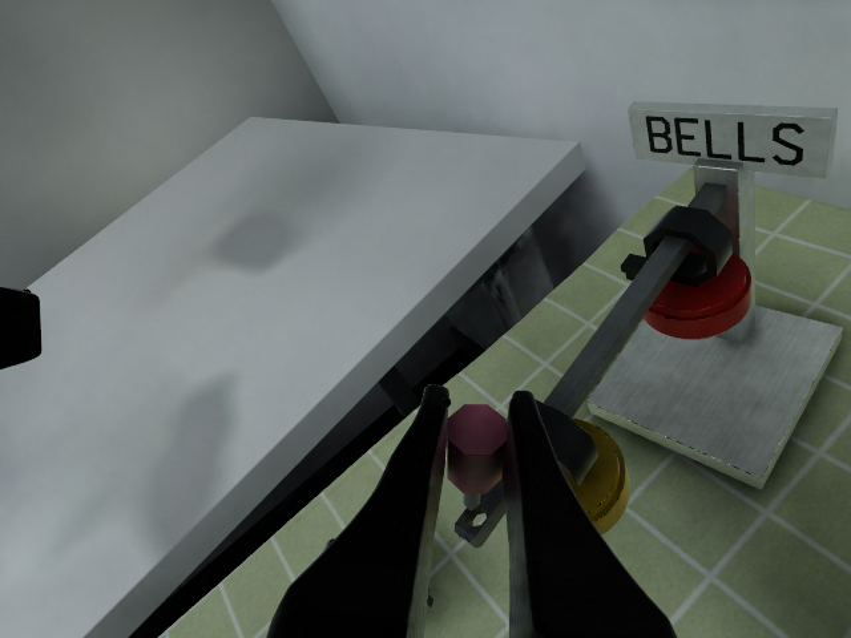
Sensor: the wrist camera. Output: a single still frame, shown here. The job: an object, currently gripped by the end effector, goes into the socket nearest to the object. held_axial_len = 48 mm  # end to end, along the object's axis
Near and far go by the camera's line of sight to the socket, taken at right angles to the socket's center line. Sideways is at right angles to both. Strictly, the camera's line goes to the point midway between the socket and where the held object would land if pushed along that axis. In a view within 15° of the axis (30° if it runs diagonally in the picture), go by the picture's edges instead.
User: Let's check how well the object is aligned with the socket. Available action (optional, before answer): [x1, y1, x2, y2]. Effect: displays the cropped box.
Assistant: [390, 440, 530, 580]
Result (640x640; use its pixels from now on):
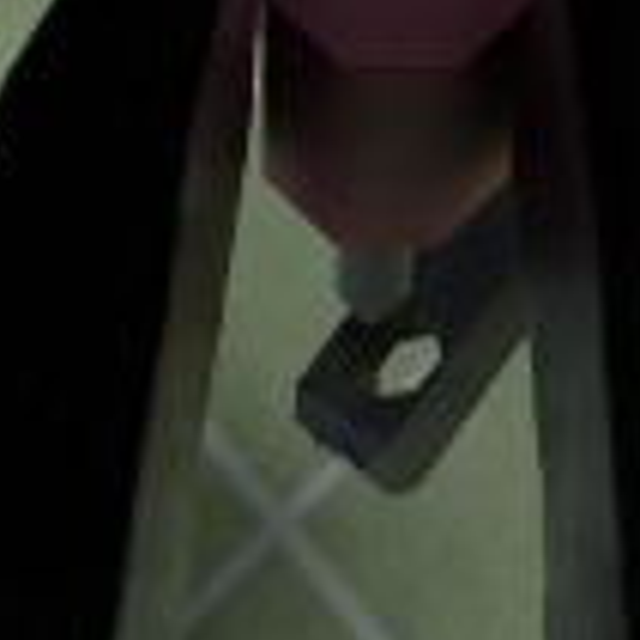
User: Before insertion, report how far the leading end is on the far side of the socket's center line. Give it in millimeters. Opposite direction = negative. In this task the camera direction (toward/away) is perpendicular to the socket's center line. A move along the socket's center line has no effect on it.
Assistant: 0.5
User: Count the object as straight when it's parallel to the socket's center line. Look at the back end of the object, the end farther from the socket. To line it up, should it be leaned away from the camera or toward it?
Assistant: Away
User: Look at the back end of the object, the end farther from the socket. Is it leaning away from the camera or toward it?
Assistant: Toward it
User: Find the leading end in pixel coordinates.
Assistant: (369, 308)
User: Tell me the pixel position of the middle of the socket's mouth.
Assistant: (391, 344)
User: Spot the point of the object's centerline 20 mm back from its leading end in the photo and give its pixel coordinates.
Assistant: (379, 177)
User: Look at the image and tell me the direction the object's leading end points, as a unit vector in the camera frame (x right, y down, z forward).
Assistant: [0.03, 0.66, 0.75]
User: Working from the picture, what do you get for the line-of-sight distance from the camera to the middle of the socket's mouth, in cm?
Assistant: 19.5 cm
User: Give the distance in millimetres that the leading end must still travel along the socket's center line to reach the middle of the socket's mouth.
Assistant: 4.6 mm
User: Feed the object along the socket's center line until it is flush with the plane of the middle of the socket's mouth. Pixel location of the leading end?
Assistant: (390, 336)
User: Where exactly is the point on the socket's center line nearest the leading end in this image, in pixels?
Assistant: (369, 316)
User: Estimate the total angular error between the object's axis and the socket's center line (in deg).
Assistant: 21
